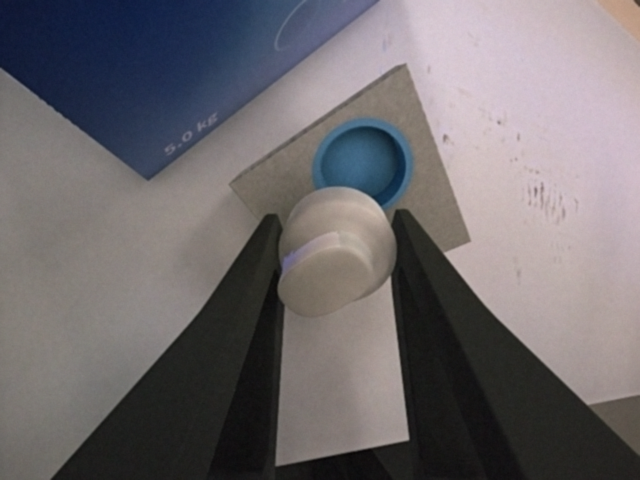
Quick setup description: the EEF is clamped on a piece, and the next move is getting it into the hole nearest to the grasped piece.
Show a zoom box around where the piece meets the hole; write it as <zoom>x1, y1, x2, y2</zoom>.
<zoom>200, 90, 480, 370</zoom>
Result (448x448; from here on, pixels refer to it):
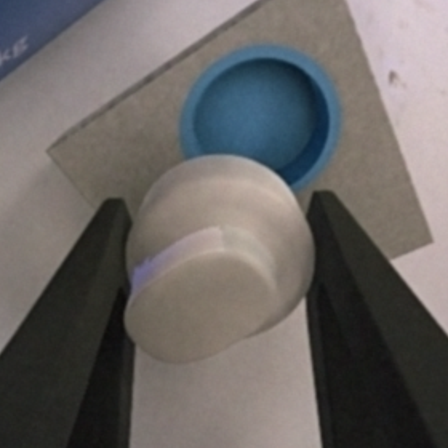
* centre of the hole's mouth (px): [259, 132]
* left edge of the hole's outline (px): [191, 146]
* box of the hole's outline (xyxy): [190, 57, 329, 195]
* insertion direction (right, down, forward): [0.04, -0.53, 0.85]
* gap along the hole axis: 0.0329 m
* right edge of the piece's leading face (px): [301, 221]

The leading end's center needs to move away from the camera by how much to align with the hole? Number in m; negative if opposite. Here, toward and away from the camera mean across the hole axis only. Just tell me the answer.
-0.0088

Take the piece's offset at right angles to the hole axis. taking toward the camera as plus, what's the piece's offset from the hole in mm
-8.8 mm

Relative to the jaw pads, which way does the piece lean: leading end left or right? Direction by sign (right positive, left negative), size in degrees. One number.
0
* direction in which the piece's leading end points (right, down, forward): [0.05, -0.45, 0.89]

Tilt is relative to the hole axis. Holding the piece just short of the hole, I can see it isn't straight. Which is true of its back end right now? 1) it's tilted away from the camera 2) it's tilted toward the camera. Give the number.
2

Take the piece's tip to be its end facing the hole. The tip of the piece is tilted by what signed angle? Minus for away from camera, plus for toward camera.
-5°
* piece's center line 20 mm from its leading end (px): [219, 289]
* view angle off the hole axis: 18°
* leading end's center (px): [218, 234]
